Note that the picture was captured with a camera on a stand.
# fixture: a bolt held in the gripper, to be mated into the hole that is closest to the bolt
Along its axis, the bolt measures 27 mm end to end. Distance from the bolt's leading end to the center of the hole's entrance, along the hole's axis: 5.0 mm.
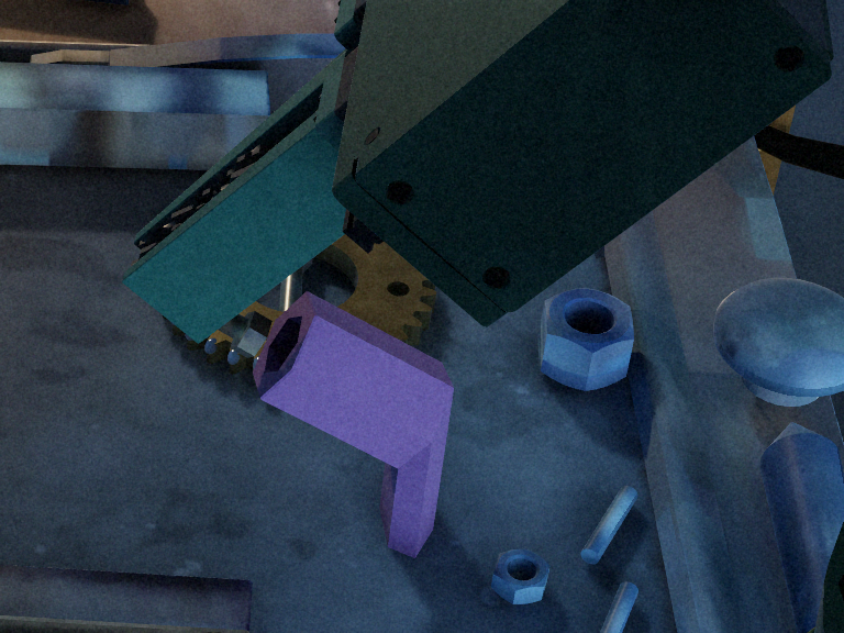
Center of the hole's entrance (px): x=283, y=344
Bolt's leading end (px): x=259, y=339
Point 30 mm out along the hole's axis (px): x=176, y=289
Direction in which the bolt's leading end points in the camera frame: [0.83, 0.48, 0.29]
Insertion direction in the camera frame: [0.82, 0.44, 0.37]
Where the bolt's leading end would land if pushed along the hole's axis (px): x=277, y=348

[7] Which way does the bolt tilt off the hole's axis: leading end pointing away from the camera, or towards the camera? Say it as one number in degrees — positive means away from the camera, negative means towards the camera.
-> -5

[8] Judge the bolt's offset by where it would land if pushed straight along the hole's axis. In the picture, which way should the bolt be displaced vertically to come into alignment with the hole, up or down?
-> Up

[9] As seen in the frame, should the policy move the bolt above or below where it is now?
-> Above

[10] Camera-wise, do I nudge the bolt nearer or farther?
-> nearer

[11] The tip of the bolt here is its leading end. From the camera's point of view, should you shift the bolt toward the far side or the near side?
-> The near side
